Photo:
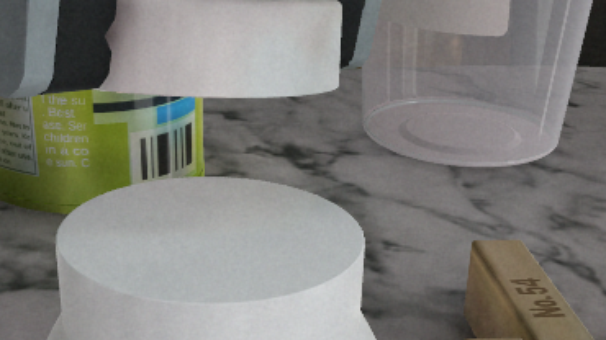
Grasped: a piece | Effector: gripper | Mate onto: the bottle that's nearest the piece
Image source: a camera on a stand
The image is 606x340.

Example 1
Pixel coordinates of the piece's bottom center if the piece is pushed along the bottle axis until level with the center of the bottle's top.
(191, 140)
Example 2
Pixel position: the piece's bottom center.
(189, 78)
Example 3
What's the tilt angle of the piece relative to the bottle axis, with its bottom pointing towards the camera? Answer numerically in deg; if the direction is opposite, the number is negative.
10
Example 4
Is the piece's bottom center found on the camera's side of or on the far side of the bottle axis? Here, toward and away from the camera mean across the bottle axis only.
far side
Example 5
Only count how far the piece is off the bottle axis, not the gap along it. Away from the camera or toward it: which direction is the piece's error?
Away from the camera.
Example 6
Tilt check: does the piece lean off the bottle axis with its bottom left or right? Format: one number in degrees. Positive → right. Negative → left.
-1
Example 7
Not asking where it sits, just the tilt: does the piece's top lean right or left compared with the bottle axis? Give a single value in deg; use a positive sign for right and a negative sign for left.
1
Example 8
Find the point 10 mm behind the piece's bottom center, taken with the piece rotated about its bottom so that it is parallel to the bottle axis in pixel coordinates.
(188, 14)
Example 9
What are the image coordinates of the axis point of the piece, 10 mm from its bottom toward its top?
(189, 12)
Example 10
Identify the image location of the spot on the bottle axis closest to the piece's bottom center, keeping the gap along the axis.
(212, 160)
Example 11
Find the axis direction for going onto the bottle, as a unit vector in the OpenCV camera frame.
[-0.06, 0.86, 0.51]
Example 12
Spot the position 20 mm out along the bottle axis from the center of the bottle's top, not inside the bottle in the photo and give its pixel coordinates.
(211, 85)
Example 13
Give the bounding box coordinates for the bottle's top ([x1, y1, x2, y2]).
[55, 175, 363, 304]
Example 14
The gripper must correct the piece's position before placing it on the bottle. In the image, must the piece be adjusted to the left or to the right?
To the right
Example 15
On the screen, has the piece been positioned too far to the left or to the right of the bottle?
It has been positioned too far to the left.
